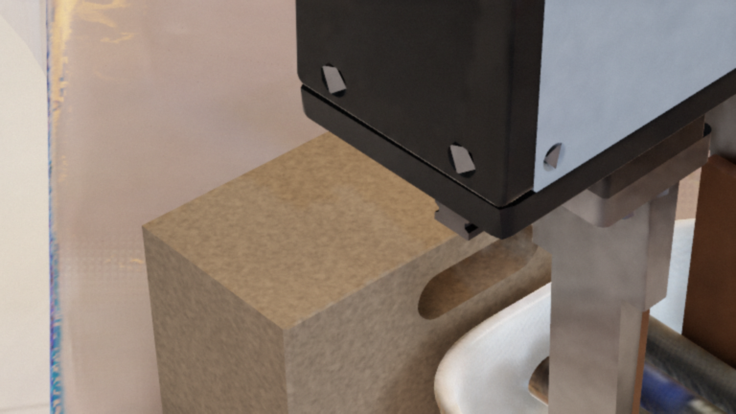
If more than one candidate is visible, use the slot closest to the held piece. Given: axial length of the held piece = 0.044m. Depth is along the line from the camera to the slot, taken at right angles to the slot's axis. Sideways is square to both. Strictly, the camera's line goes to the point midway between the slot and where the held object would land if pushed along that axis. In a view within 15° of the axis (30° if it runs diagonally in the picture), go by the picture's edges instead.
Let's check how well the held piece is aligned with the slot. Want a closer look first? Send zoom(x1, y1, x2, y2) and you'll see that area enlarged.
zoom(340, 34, 720, 414)
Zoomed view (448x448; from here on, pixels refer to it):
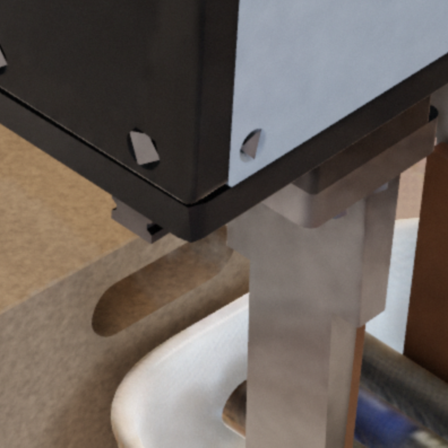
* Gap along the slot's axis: 23.1 mm
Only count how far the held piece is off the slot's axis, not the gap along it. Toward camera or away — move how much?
10.3 mm toward the camera.
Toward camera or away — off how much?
10.3 mm away from the camera.
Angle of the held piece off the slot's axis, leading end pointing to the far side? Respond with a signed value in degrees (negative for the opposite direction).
-4
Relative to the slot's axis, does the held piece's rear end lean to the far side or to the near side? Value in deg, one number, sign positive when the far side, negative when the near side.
4
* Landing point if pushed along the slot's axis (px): [188, 307]
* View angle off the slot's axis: 55°
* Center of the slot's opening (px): [165, 280]
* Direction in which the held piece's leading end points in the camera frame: [-0.69, -0.45, 0.57]
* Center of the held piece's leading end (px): [285, 370]
